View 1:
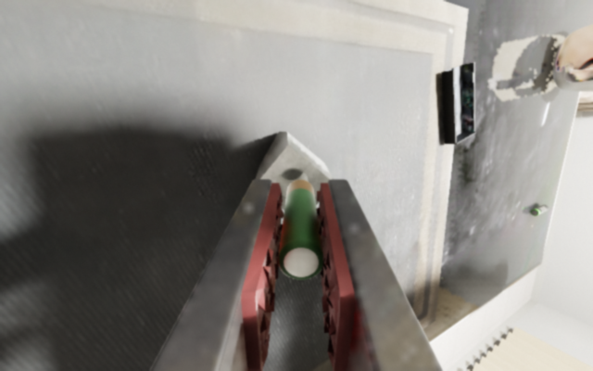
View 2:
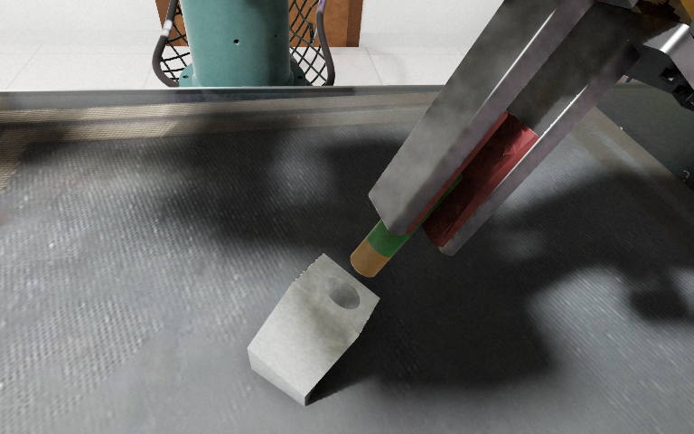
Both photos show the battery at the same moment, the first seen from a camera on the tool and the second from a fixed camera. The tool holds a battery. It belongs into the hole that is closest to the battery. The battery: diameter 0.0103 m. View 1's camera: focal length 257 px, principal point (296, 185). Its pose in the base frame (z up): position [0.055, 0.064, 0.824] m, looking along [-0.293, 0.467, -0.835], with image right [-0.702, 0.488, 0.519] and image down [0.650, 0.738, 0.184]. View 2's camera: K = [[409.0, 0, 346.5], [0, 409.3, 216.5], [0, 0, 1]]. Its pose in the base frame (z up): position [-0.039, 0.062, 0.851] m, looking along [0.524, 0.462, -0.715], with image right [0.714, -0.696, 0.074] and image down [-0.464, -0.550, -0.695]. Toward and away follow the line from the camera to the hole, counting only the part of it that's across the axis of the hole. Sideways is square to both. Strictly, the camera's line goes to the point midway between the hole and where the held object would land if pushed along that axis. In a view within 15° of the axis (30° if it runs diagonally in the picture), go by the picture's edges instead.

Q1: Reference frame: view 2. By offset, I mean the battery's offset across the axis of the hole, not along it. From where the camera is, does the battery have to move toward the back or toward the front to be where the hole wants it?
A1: back
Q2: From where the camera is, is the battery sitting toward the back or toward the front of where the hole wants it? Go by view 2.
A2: front
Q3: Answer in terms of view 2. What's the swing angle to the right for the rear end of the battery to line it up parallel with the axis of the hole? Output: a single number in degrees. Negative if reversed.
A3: -2
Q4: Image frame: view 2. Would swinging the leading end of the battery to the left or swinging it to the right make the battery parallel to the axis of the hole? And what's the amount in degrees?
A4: 2° right
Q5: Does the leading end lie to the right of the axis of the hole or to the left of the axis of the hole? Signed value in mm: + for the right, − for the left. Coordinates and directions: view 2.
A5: -1
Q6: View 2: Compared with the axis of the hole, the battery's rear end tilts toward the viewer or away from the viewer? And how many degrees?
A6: 2° away
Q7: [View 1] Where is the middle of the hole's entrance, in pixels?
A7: (292, 183)
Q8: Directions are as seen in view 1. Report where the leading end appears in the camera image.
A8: (300, 190)
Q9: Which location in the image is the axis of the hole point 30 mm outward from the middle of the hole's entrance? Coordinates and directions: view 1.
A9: (295, 213)
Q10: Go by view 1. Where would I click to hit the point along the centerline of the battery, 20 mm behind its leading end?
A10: (300, 213)
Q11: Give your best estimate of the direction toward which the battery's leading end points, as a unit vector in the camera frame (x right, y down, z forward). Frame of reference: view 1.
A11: [0.01, -0.34, 0.94]
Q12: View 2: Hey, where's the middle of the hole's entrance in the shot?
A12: (342, 293)
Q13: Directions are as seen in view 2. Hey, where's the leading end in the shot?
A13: (360, 268)
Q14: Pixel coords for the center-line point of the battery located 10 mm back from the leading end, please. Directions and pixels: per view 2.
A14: (378, 247)
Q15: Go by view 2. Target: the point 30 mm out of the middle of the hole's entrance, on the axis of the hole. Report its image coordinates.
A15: (390, 232)
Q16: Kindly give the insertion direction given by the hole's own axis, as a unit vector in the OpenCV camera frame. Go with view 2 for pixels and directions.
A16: [-0.51, 0.72, 0.46]
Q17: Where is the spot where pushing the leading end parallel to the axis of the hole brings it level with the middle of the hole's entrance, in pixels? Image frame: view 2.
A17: (338, 296)
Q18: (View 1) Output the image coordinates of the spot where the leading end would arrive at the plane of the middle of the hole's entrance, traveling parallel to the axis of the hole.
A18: (298, 179)
